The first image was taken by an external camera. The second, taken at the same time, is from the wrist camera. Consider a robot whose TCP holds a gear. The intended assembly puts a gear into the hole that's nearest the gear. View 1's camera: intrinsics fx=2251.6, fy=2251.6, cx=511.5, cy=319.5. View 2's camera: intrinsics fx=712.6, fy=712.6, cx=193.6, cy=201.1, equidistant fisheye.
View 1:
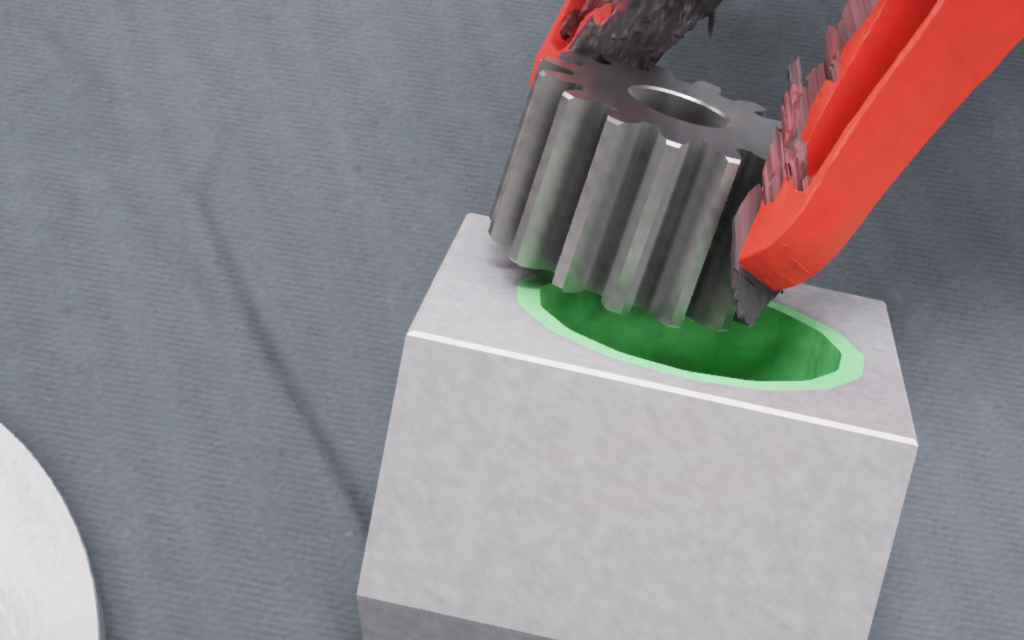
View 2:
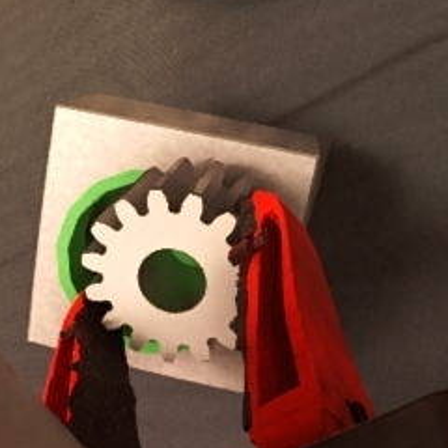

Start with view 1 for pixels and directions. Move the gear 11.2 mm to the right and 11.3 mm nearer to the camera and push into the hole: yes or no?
No. Swing the gear's rear end 6.7 deg to the left and 2.8 deg further from the camera, pivoting on its leading end. Then make that move, and push it straight in.
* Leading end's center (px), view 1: [623, 267]
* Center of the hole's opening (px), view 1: [690, 324]
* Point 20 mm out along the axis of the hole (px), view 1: [720, 190]
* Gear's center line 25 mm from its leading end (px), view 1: [678, 110]
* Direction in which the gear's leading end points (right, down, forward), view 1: [-0.30, 0.89, 0.34]
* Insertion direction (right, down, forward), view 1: [-0.19, 0.94, 0.29]
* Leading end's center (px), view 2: [196, 238]
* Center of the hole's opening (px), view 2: [148, 265]
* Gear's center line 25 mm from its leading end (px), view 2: [172, 280]
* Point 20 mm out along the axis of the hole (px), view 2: [129, 291]
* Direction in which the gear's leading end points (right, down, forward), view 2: [0.22, -0.32, 0.92]
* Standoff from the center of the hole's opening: 3.1 mm
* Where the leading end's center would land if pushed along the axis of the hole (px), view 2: [198, 235]
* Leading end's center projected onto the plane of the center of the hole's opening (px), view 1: [619, 287]

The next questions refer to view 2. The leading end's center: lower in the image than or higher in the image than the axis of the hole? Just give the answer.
Higher

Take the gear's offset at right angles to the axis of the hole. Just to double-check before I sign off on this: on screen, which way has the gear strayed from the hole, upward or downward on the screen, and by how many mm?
Upward, 8.7 mm
